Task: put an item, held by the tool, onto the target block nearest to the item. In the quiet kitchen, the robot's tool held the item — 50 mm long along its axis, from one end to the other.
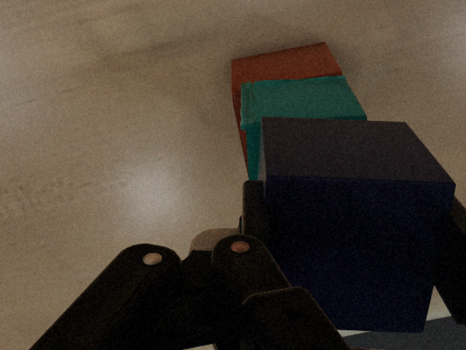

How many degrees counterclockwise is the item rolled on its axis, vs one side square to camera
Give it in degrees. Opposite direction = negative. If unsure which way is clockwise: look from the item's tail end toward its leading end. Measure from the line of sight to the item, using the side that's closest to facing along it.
-21
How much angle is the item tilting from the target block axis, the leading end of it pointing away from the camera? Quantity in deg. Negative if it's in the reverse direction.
4
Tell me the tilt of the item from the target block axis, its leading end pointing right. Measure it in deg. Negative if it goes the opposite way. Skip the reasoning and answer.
0
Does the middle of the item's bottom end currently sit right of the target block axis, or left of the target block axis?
right
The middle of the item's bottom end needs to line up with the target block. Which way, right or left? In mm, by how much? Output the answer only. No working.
left, 6.8 mm
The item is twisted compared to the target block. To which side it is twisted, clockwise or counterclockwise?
Clockwise
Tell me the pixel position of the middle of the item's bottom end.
[326, 183]
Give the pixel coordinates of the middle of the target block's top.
[304, 173]
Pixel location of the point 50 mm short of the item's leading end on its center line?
[349, 261]
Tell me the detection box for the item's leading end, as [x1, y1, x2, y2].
[254, 115, 406, 245]
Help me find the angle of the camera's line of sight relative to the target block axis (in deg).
29°
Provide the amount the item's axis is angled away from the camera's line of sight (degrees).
27°
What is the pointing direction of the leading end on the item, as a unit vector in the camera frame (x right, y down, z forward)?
[0.03, -0.41, 0.91]
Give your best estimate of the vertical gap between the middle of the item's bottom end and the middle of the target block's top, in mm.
12.0 mm
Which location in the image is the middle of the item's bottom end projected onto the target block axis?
[308, 188]
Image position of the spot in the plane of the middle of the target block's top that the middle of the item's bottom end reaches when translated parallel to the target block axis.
[321, 168]
